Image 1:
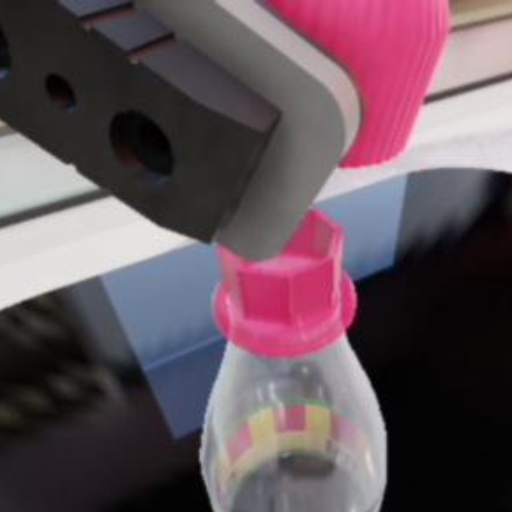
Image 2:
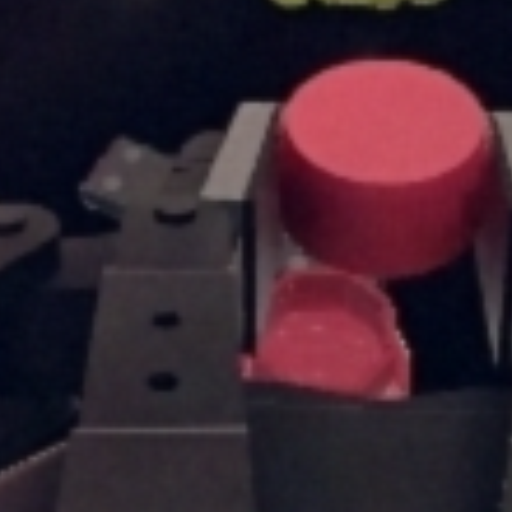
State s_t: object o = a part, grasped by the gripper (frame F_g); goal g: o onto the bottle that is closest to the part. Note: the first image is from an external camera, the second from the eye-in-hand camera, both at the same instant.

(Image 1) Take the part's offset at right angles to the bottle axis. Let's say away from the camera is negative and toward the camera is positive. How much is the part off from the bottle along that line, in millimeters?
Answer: +9.3 mm
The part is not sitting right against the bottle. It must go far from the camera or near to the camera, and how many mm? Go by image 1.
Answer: Far from the camera, by 9.3 mm.
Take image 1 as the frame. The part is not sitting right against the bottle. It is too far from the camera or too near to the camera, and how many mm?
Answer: Too near to the camera, by 9.3 mm.
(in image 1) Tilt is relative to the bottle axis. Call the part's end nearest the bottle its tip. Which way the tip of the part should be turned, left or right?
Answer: It should be turned to the right.
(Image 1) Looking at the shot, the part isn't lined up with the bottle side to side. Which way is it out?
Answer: Right
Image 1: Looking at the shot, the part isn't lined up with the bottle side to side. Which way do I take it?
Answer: Left
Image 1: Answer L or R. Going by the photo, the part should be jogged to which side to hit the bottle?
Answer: L
